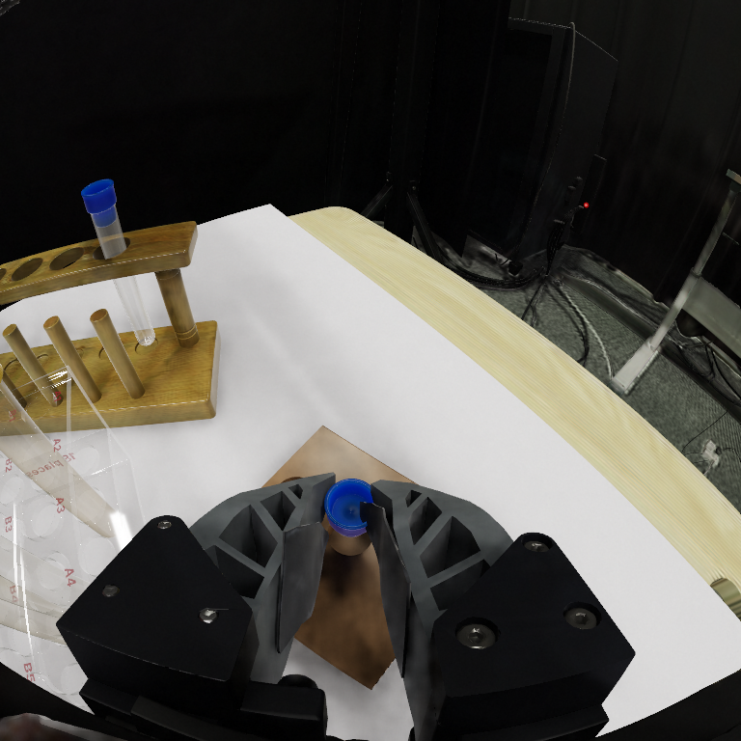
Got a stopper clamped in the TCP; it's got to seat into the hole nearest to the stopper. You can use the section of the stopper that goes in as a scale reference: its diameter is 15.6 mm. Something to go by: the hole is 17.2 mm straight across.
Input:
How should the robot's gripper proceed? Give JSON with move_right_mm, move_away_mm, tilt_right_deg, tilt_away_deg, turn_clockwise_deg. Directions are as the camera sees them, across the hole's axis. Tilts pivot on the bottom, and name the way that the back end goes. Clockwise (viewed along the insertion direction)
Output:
{"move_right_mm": 0.0, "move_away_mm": 1.0, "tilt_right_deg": 0, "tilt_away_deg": 4, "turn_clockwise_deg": 0}
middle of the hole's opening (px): (350, 534)
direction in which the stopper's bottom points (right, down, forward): [-0.07, 0.64, 0.76]
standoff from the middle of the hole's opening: 15.2 mm
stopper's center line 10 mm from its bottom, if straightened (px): (351, 511)
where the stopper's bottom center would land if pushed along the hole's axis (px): (349, 536)
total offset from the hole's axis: 1.0 mm
